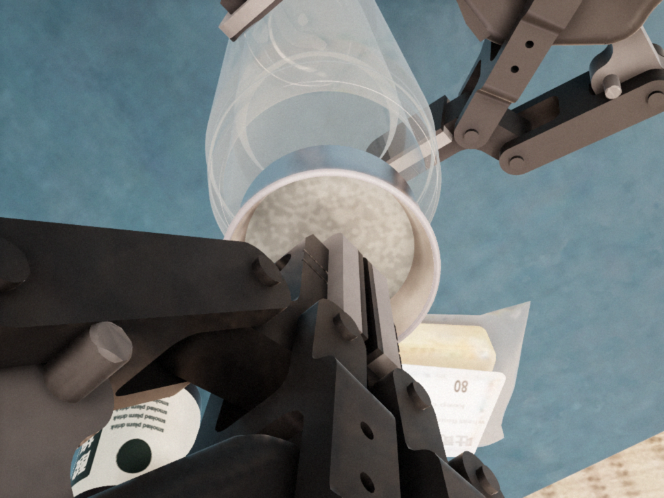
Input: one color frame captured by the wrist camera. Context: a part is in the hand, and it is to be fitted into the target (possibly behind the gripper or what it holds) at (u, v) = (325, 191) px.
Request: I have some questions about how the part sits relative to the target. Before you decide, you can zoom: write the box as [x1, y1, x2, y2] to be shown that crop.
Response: [70, 0, 480, 410]
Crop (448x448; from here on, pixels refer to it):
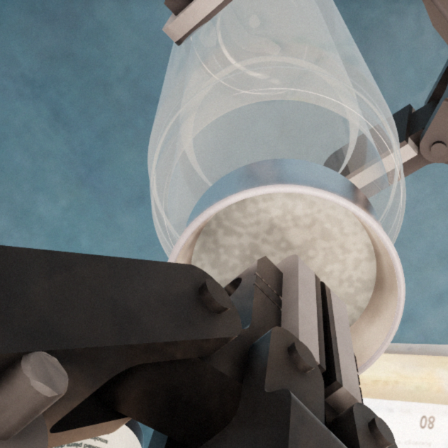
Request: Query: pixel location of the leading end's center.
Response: (283, 255)
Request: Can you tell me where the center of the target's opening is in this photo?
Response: (279, 209)
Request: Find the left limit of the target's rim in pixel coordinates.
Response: (167, 224)
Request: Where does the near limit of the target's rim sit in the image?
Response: (264, 100)
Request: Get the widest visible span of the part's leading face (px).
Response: 203 px
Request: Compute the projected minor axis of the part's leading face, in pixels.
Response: 183 px
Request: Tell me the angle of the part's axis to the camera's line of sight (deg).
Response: 25 degrees
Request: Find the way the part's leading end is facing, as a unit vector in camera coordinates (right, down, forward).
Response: [-0.01, -0.45, 0.89]
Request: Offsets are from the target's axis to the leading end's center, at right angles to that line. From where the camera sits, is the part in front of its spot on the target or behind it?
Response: behind
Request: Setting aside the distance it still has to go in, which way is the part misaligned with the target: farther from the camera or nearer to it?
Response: Farther
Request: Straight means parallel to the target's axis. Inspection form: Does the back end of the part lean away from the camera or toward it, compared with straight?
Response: The back end leans 4° toward the camera.
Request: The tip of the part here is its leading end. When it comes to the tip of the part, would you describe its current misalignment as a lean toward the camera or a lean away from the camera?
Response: Away
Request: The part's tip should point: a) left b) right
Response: a
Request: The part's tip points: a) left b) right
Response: b
